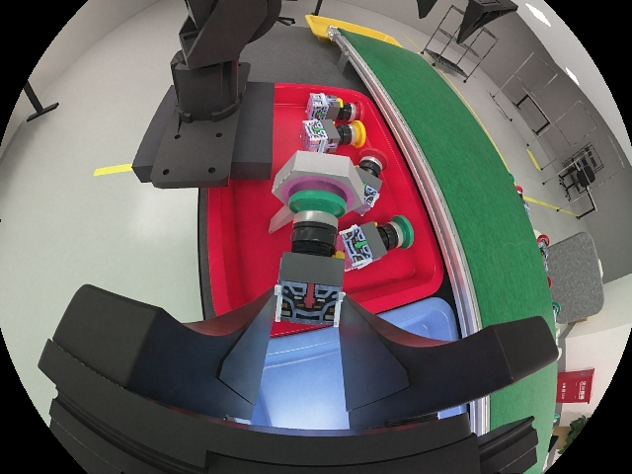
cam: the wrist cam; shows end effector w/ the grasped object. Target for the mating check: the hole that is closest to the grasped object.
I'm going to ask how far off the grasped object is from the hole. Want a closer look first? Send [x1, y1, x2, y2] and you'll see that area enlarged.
[240, 110, 460, 330]
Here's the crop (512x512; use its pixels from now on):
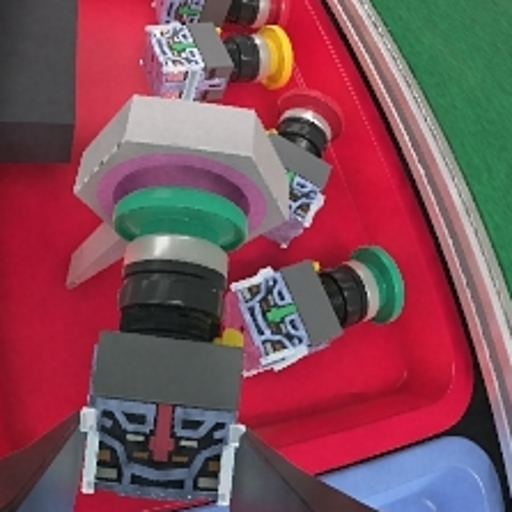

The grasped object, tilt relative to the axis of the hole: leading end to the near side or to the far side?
Near side

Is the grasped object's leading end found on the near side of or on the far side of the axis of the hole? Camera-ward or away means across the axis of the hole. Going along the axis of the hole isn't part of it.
Near side

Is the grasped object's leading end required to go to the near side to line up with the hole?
No
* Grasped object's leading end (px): x=182, y=208
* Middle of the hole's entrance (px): x=180, y=206
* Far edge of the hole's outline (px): x=176, y=239
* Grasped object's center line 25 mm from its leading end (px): x=173, y=291
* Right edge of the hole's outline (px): x=248, y=215
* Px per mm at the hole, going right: 3.3
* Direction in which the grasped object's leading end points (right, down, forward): [0.10, -0.96, 0.25]
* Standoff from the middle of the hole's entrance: 3.1 mm
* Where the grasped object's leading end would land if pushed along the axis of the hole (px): x=183, y=200
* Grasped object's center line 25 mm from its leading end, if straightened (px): x=172, y=286
